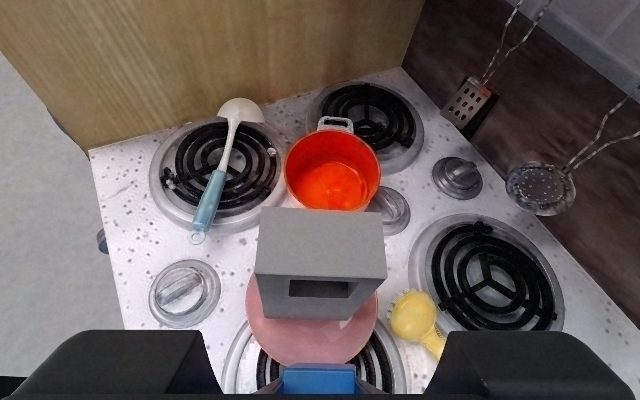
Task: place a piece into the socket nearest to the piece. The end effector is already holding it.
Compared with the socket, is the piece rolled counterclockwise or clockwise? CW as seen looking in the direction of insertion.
counterclockwise

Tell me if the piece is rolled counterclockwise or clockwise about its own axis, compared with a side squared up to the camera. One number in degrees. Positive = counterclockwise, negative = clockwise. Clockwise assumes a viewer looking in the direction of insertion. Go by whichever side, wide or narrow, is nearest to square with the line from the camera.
6

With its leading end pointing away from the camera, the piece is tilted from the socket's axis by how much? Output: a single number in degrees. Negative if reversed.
-8

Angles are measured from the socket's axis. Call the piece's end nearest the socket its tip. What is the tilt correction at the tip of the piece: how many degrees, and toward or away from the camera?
8° away from the camera

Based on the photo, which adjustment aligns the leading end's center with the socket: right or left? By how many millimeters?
0.3 mm left

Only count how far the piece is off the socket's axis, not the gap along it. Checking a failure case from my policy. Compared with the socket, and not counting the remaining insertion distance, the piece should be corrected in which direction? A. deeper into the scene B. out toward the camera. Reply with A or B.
A

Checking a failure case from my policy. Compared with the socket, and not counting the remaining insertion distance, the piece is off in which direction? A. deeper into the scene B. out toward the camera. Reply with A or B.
B
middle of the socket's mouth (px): [321, 289]
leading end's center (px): [321, 365]
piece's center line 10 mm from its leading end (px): [321, 391]
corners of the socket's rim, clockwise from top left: [289, 279], [359, 282], [347, 298], [288, 296]
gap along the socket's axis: 35.0 mm
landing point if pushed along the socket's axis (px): [322, 287]
